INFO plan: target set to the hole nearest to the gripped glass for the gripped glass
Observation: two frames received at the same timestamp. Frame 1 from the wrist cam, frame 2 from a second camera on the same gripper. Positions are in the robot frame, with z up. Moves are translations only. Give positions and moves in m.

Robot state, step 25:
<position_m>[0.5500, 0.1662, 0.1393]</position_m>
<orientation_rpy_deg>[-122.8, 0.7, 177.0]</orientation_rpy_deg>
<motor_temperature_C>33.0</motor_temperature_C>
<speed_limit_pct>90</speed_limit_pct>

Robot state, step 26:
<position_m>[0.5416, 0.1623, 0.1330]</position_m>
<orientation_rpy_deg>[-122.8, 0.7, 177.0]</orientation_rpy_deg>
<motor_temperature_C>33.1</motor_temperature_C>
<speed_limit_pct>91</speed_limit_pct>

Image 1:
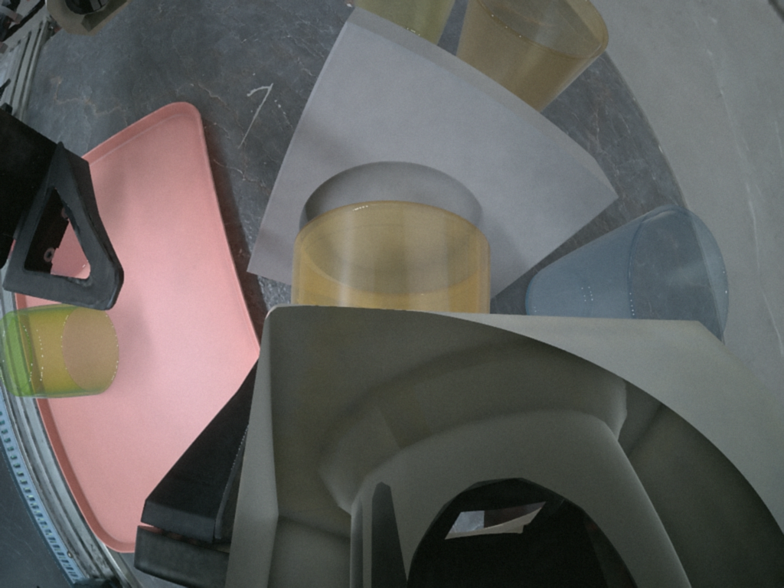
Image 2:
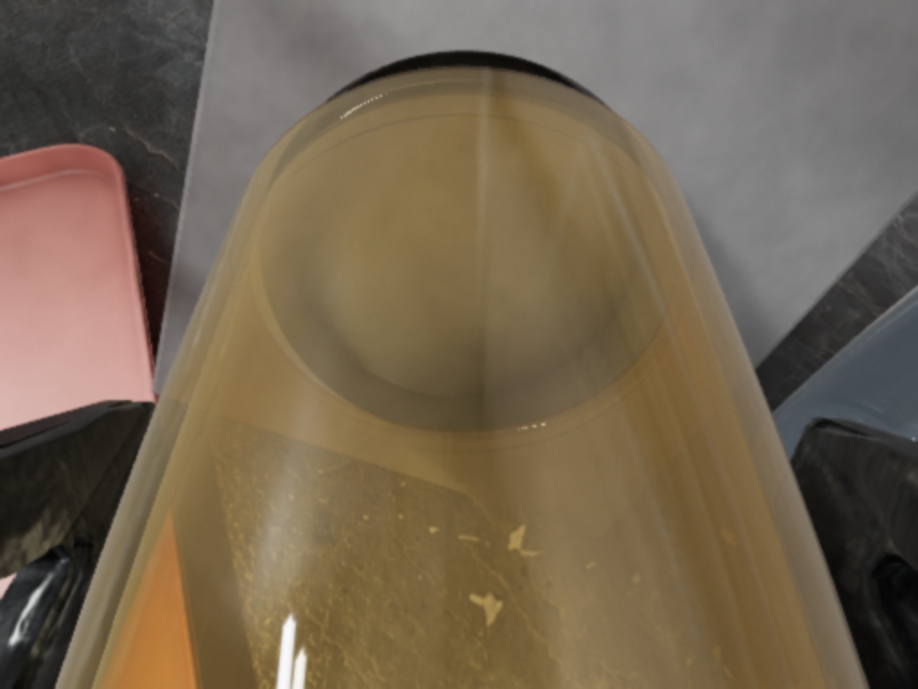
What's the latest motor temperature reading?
33.1 C
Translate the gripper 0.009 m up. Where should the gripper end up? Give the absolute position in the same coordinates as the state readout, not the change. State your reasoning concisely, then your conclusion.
Now at [0.5416, 0.1623, 0.1330]
Move by [0.0000, 0.0000, 0.0090]
x: 0.5416 + 0.0000 = 0.5416
y: 0.1623 + 0.0000 = 0.1623
z: 0.1330 + 0.0090 = 0.1420
So: [0.5416, 0.1623, 0.1420]
